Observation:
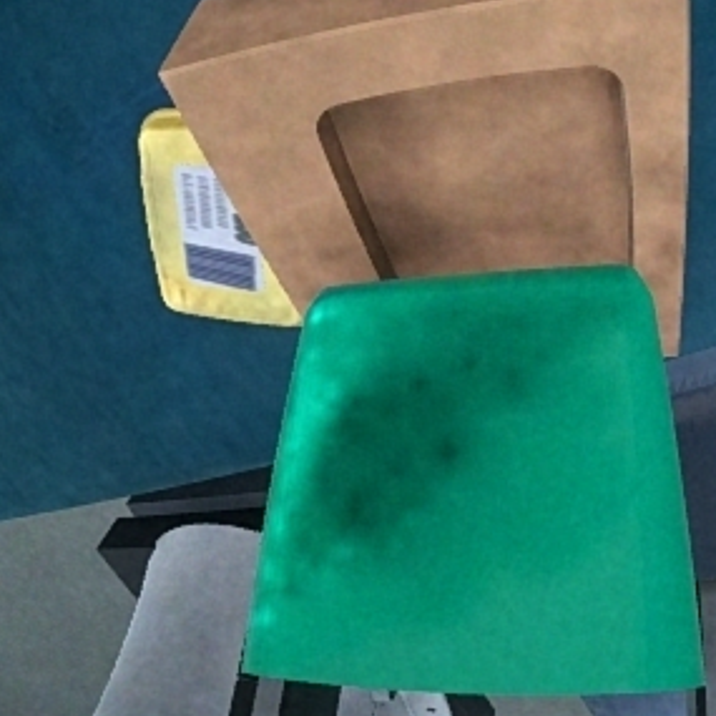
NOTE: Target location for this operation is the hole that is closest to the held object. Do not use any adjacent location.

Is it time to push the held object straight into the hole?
No. Tilt the held object's rear end 9° to the near side, pivoting on its leading end. Shift the held object 1.4 mm left and 8.4 mm to the near side. Then guide it straight in.
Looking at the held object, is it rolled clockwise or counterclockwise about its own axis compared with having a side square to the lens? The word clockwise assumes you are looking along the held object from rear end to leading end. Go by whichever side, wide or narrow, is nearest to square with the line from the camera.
Counterclockwise
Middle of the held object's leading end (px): (503, 355)
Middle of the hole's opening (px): (494, 221)
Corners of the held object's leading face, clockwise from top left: (308, 278), (641, 252), (639, 407), (418, 417)
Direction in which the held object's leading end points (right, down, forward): [0.01, -0.87, 0.49]
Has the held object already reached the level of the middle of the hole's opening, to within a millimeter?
No
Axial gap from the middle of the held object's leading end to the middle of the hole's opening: 29.7 mm
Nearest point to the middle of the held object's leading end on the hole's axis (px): (496, 331)
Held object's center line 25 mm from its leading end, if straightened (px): (505, 466)
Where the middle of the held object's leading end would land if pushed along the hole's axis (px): (500, 247)
